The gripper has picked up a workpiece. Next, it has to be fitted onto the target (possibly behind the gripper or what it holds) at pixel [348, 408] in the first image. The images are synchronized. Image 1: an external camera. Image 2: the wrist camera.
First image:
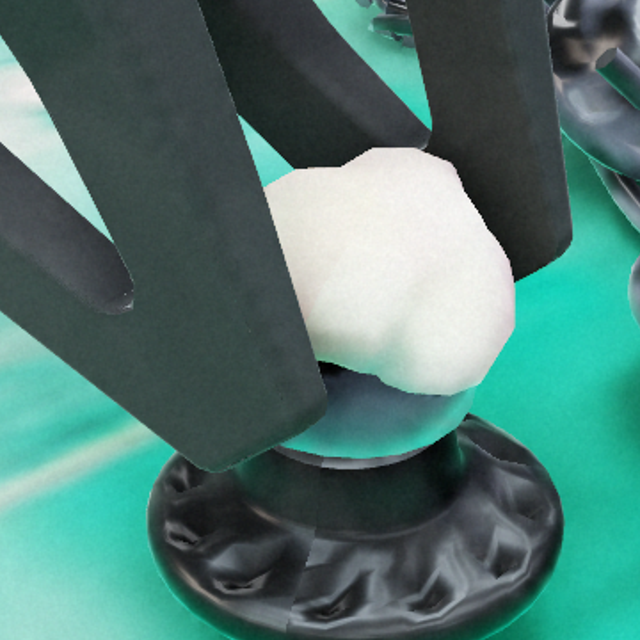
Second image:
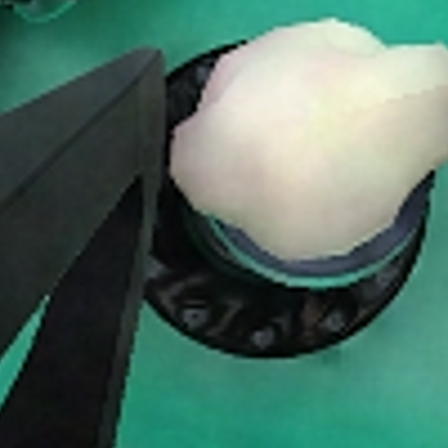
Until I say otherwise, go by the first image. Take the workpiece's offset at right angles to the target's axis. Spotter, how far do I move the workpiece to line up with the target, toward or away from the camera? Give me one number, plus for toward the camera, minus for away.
-5.2 mm

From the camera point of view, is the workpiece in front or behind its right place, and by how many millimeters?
In front, 5.2 mm

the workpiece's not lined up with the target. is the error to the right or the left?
to the left

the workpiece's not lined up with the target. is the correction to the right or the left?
to the right

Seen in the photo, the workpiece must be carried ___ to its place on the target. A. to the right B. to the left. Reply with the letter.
A

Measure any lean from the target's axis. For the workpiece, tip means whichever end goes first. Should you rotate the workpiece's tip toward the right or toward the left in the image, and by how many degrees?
Toward the right, 9°

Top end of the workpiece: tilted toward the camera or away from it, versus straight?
Toward

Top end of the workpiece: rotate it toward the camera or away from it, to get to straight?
Away
